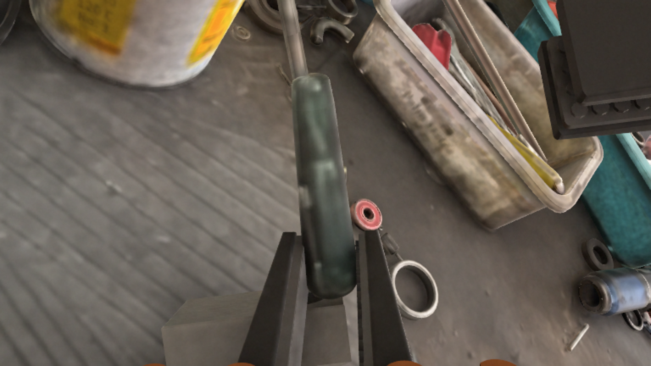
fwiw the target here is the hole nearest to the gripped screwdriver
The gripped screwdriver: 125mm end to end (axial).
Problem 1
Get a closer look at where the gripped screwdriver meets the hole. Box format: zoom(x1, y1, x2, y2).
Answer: zoom(230, 106, 490, 366)
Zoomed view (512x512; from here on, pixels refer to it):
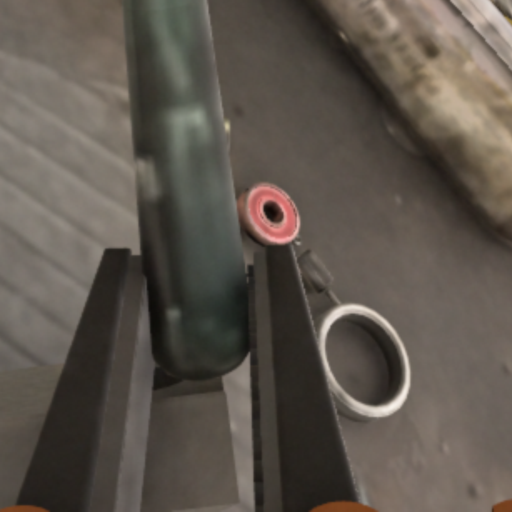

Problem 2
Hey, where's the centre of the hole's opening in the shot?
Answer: (124, 382)

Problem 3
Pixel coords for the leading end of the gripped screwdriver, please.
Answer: (205, 374)

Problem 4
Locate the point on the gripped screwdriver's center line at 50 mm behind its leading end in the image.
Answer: (168, 100)

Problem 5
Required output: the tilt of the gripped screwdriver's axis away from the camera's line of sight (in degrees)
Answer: 55°

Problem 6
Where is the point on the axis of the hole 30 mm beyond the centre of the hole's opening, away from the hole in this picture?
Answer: (102, 214)

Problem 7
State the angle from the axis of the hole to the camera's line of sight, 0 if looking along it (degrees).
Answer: 75°

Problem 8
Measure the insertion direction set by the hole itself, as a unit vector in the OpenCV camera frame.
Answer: [0.12, 0.99, 0.06]

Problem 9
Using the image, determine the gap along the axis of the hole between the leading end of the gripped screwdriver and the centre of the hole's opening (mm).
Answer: 1.7 mm

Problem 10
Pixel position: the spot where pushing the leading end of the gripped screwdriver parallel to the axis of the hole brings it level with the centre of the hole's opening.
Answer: (207, 383)

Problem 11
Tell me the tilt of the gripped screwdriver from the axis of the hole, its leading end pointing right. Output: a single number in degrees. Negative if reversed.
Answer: 1

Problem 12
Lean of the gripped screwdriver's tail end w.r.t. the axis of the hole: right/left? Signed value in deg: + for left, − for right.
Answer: 1

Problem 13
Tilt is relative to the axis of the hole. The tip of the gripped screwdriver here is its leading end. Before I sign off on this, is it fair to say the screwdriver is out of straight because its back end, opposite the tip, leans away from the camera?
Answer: No

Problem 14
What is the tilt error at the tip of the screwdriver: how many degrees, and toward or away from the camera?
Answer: 20° away from the camera

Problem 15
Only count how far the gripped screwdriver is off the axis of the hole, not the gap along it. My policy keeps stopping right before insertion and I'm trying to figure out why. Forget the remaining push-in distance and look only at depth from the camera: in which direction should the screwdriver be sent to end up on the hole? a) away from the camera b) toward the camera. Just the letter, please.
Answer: a

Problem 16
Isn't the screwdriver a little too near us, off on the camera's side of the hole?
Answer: Yes

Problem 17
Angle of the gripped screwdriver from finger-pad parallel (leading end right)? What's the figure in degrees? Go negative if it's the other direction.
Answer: 4
